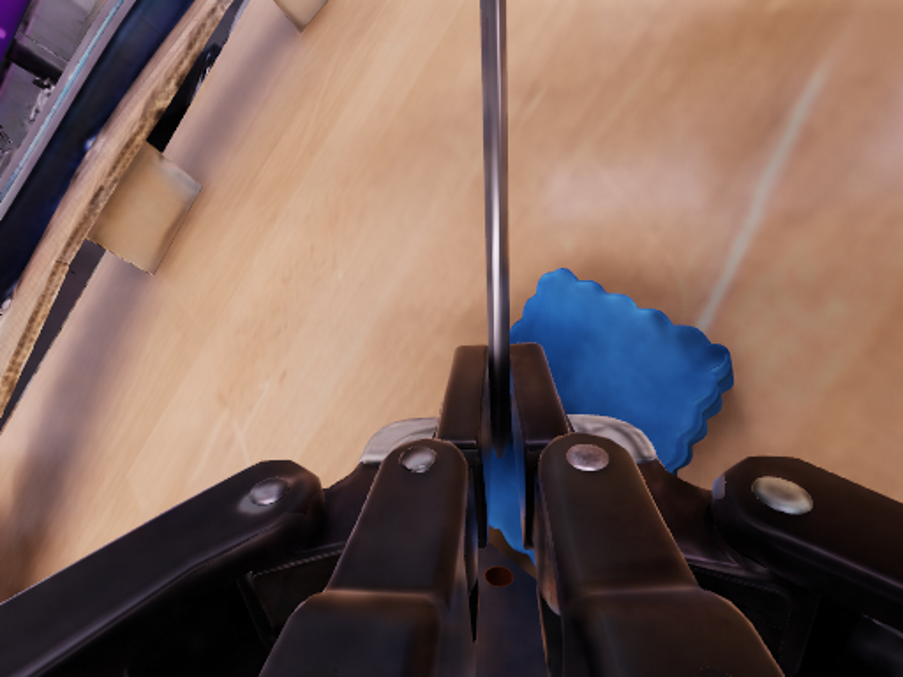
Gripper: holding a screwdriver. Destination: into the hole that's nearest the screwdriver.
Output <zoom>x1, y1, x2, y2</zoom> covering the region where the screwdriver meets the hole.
<zoom>310, 310, 630, 630</zoom>
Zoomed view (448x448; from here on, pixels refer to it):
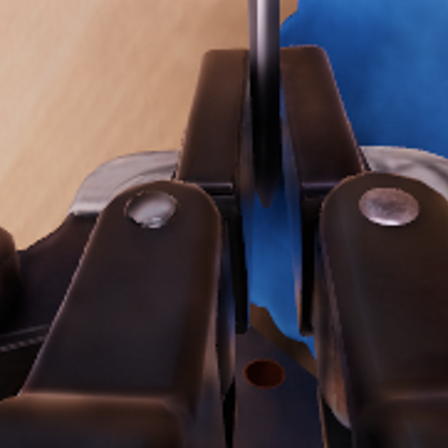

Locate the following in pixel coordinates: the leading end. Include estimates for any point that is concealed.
(266, 205)

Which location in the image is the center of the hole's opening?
(264, 373)

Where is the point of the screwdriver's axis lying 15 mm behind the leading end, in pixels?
(263, 116)

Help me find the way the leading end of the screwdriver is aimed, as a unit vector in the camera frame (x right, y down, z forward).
[0.06, 0.96, 0.26]

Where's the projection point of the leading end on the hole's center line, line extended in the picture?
(267, 211)

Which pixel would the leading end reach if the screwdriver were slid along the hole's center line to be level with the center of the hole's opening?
(263, 364)

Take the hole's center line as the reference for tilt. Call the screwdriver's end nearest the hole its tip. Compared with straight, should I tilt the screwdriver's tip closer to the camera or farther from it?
Closer to the camera.

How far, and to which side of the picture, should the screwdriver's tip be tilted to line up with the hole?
3° to the left

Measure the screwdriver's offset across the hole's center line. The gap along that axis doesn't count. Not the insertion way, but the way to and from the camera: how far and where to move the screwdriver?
2.0 mm closer to the camera

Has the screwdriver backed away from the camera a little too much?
Yes
